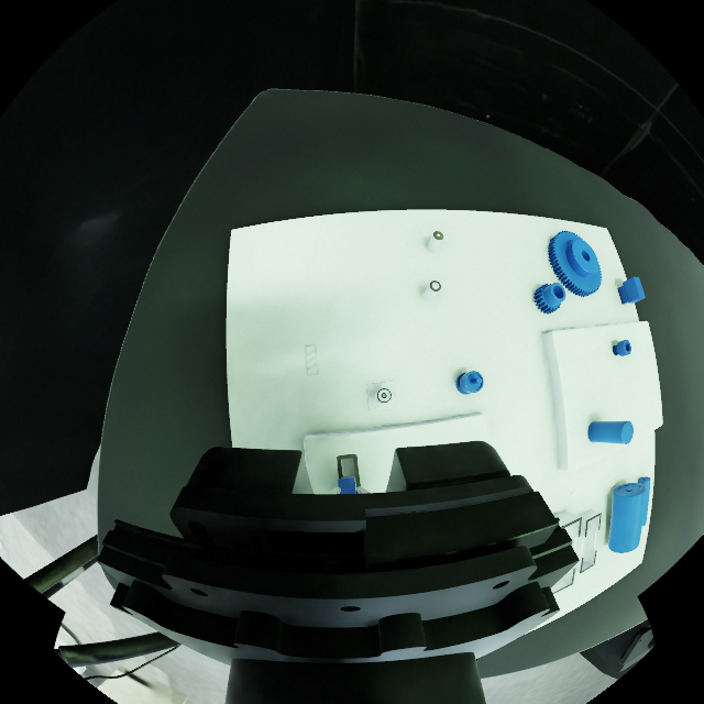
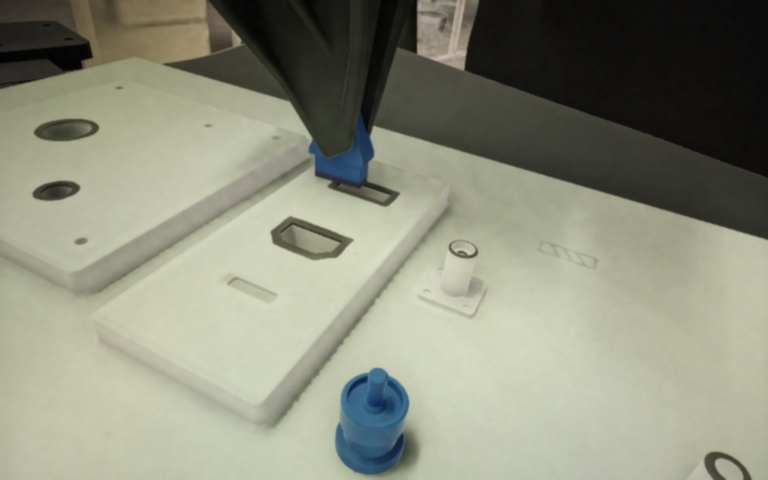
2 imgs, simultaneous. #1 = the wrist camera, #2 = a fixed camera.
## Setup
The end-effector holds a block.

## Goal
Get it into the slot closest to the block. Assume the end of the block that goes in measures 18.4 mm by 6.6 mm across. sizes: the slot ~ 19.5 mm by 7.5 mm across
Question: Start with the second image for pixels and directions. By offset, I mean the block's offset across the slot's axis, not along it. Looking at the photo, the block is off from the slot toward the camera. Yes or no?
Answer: No

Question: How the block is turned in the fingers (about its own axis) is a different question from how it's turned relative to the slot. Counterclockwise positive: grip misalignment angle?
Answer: +7°

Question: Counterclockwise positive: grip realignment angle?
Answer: -7°

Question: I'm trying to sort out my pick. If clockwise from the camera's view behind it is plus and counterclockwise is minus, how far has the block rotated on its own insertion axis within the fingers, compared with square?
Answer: -7°

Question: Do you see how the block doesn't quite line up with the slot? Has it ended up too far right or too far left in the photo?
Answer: It's ended up too far left.

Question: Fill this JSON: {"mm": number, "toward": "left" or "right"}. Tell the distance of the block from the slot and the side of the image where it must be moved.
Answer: {"mm": 8.7, "toward": "right"}

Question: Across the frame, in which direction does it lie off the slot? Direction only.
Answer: left
